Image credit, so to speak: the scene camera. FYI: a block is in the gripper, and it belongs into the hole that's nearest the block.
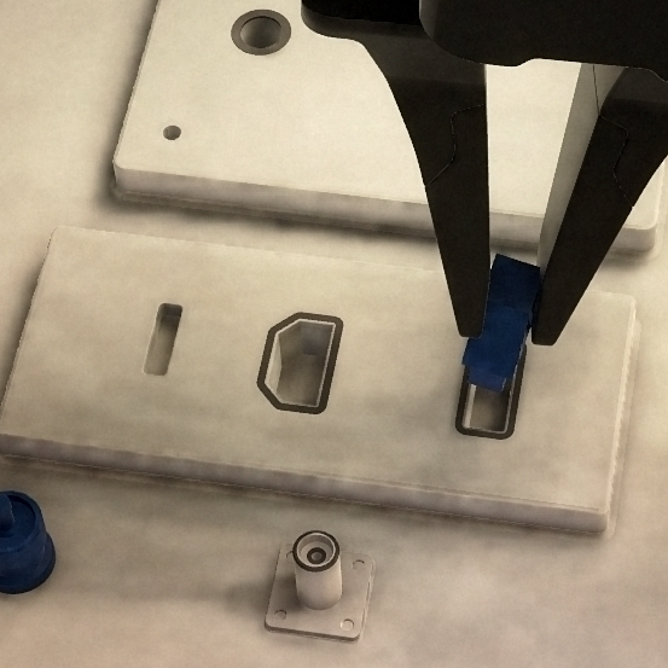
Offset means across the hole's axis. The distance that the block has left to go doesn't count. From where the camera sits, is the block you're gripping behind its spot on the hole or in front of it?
Behind

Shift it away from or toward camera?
Toward

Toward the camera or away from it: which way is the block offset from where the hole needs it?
Away

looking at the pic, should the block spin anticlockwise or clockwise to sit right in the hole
anticlockwise

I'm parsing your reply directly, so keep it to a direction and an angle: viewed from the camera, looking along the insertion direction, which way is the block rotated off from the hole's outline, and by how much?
clockwise 9°

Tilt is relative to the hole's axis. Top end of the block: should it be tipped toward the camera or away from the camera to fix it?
away

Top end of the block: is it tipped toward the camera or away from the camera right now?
toward

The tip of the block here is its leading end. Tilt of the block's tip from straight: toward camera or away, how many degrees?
Away, 7°

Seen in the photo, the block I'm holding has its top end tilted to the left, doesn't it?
No

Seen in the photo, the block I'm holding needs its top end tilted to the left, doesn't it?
Yes

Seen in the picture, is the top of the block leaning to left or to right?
right

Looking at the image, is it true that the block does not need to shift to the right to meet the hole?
Yes

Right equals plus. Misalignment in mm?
1.1 mm
